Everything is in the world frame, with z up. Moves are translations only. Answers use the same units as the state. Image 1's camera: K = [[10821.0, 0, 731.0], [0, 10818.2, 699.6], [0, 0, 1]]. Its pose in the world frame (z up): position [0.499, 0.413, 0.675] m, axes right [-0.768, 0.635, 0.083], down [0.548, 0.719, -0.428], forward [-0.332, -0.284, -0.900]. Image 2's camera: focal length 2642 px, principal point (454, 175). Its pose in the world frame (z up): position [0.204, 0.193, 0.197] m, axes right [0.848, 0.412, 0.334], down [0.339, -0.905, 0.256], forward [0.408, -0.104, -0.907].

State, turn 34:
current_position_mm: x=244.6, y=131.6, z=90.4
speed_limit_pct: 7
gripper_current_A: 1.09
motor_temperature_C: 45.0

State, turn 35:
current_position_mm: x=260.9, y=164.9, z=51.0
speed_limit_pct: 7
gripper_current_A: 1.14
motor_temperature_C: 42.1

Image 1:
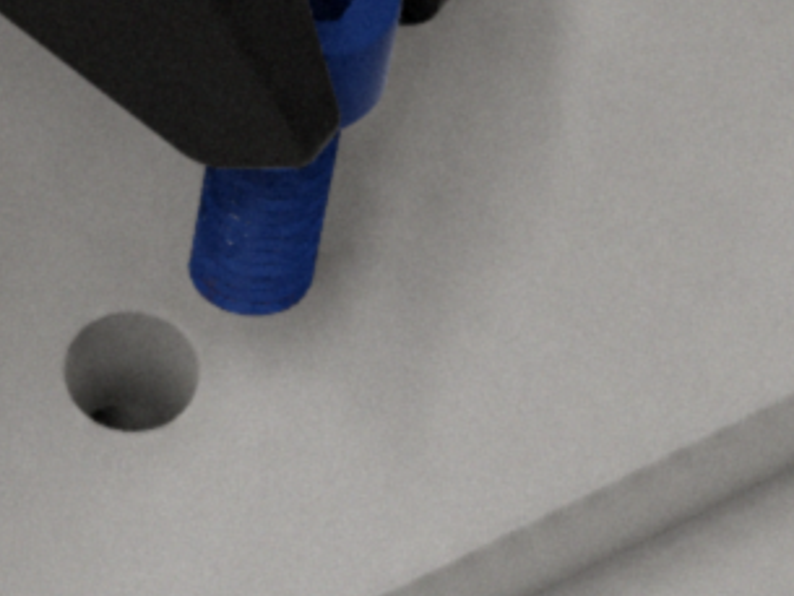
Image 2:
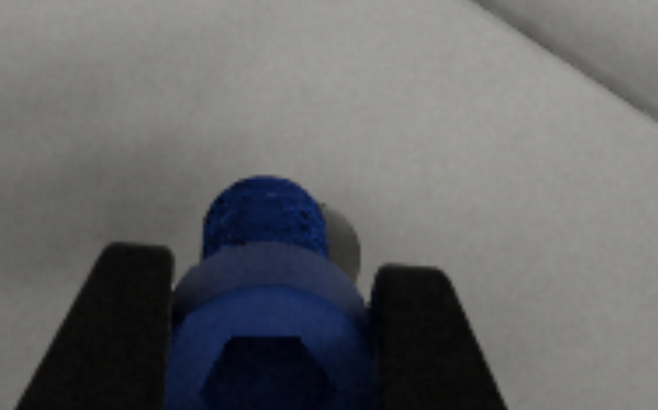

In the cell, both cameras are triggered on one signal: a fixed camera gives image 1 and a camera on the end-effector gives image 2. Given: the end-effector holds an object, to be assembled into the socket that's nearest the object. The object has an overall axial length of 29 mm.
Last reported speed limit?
7%

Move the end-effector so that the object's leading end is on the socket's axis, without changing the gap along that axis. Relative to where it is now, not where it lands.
x=7.4, y=-2.9, z=0.0

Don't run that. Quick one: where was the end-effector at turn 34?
x=244.6, y=131.6, z=90.4
